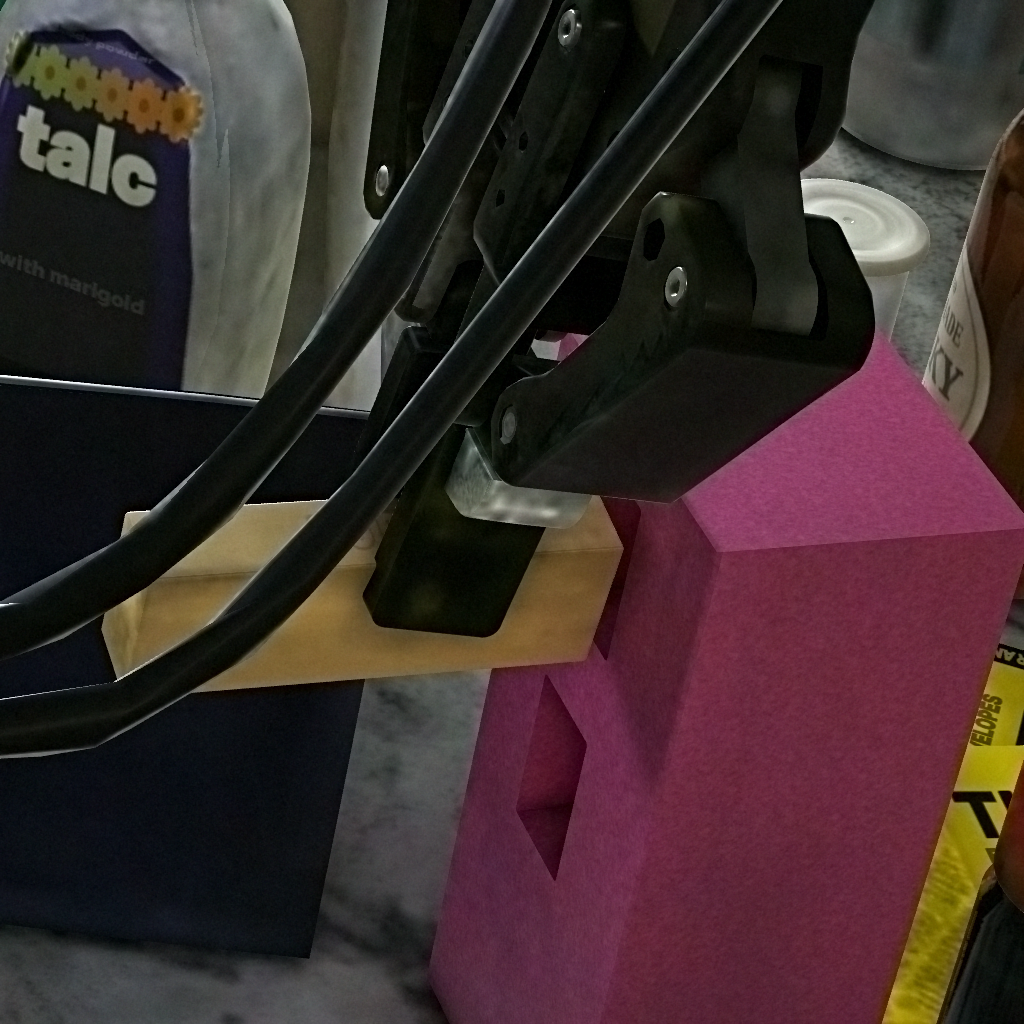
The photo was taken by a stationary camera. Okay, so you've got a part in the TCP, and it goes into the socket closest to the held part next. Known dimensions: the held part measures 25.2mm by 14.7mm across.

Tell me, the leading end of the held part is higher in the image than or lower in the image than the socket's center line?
lower
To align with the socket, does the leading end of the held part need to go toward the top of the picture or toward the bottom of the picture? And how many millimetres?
up, 3.1 mm
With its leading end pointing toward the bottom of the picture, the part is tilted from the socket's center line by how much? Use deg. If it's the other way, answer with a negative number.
0
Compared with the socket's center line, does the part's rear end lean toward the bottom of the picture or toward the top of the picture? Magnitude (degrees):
0°
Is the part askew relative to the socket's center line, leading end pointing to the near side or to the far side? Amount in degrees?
0°
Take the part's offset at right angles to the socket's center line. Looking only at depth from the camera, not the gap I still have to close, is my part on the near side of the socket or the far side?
It's on the near side.
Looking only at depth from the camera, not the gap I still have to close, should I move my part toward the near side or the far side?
Toward the far side.
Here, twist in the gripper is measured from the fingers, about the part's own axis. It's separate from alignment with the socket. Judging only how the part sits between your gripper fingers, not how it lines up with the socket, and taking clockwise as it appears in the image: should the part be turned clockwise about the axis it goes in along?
No
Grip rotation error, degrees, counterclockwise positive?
-8°
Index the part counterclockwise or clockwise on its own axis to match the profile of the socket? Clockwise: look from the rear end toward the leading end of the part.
counterclockwise
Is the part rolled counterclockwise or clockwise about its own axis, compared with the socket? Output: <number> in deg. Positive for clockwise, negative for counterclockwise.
9
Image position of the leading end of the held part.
[590, 572]
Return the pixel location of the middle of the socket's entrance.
[601, 552]
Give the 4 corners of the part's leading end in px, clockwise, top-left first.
[594, 481], [625, 548], [586, 662], [557, 595]
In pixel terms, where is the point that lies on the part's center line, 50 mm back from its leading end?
[286, 594]
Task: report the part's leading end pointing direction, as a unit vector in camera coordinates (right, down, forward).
[0.93, -0.06, 0.37]
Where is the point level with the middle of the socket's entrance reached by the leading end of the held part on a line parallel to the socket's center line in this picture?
[623, 570]
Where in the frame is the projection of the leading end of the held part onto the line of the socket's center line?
[569, 554]
